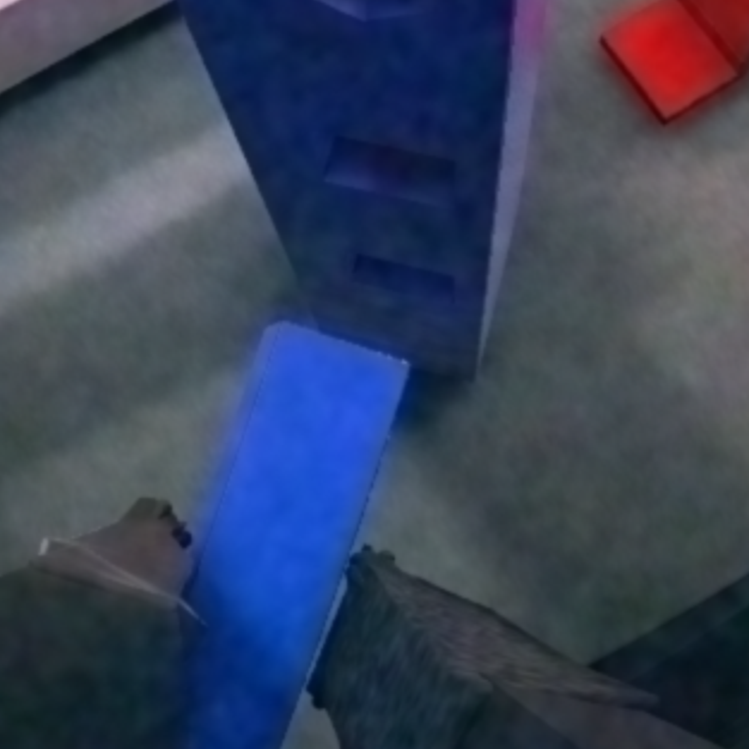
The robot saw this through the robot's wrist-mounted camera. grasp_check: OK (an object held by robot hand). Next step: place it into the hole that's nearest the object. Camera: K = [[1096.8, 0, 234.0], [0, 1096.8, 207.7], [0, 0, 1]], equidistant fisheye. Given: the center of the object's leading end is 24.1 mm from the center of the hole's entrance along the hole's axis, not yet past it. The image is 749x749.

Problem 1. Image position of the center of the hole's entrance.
[384, 171]
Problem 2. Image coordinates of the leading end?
[336, 344]
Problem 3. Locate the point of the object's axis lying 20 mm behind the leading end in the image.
[275, 526]
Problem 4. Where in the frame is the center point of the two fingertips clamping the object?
[253, 580]
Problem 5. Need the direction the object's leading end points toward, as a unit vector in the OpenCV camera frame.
[0.32, -0.93, 0.19]
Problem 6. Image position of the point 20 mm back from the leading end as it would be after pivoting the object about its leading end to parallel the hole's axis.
[281, 528]
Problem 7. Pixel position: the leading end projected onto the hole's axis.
[330, 362]
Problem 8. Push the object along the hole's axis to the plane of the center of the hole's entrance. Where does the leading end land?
[394, 138]
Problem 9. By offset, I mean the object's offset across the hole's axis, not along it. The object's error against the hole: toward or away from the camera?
Toward
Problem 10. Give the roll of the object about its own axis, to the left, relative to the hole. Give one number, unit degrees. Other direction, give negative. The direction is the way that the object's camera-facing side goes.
-19
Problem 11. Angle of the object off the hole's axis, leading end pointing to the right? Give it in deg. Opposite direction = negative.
2
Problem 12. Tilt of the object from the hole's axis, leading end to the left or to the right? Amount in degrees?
2 degrees right
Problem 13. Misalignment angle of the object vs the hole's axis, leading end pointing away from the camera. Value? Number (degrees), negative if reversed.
-6
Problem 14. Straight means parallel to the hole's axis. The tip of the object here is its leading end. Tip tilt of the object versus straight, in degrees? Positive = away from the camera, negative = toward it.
-6°
